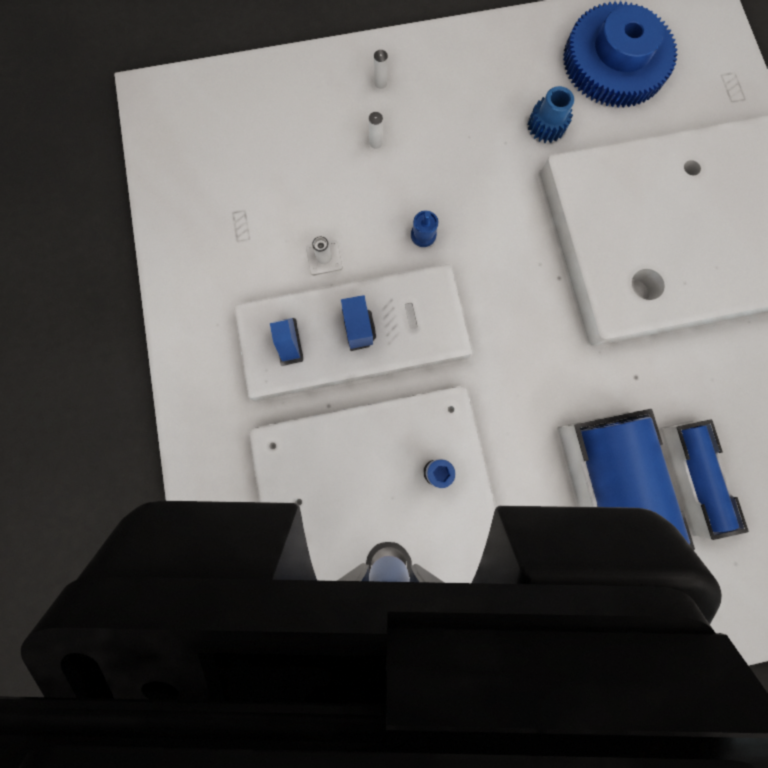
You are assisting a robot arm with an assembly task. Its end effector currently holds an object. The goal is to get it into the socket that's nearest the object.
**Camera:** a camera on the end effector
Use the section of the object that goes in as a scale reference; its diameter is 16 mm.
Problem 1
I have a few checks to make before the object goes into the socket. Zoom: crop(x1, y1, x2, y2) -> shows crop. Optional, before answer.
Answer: crop(340, 490, 460, 610)
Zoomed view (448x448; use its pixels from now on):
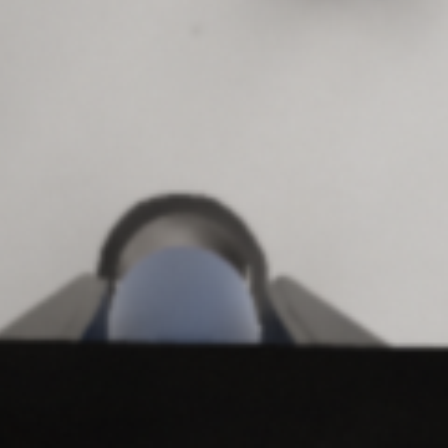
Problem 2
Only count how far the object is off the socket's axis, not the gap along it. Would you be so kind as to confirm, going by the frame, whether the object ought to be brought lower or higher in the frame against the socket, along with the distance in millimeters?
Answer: Lower, 3.0 mm
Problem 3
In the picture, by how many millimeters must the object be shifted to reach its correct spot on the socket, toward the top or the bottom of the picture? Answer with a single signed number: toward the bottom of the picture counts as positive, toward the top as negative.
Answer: +3.0 mm
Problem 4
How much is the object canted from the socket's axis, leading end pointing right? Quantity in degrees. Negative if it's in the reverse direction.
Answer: 1
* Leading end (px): [182, 321]
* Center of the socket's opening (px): [182, 284]
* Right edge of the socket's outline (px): [250, 284]
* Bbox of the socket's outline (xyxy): [115, 214, 250, 355]
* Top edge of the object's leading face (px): [182, 244]
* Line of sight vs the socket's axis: 13 deg
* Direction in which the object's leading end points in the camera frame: [0.00, 0.19, 0.98]
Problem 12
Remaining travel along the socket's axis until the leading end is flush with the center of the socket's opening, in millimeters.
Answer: Hard to tell when looking along the axis: roughly 15 to 39 mm. A look from the side would settle it.
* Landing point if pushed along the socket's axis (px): [178, 259]
